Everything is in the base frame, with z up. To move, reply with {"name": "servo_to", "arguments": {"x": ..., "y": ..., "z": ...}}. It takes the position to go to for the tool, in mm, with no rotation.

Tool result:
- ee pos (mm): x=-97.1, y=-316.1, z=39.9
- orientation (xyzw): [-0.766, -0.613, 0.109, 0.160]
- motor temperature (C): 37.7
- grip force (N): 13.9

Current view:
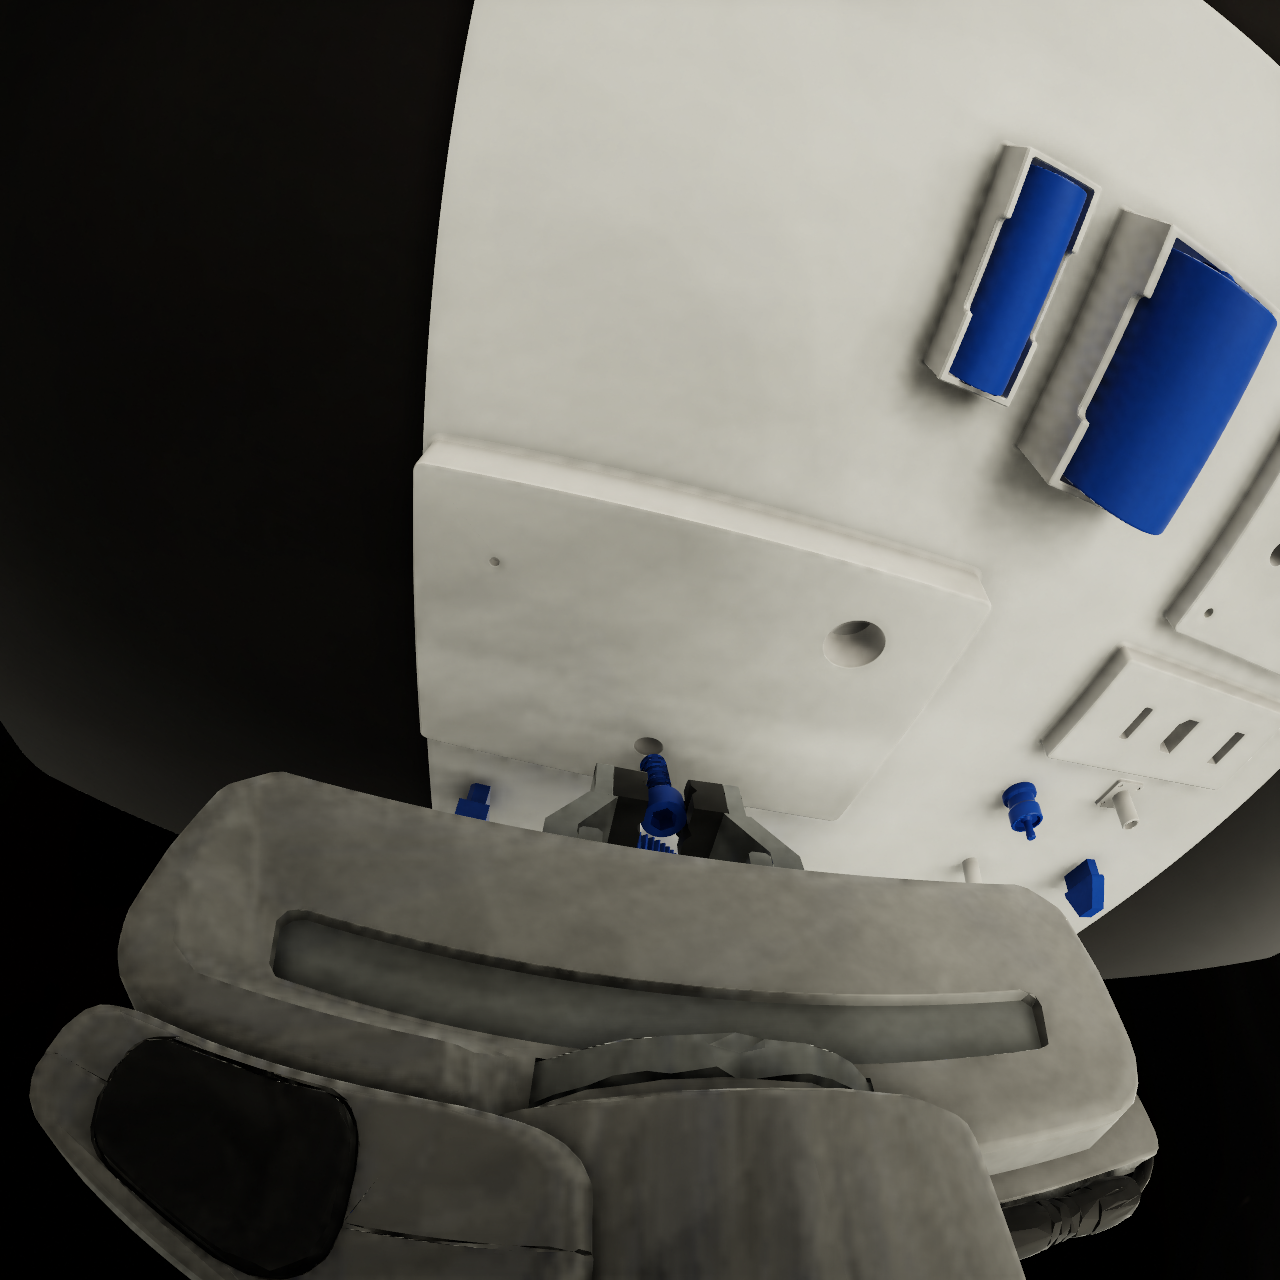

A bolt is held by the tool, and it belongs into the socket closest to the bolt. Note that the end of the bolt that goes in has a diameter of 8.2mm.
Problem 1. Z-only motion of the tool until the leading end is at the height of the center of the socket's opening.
{"name": "servo_to", "arguments": {"x": -97.1, "y": -316.1, "z": 33.4}}
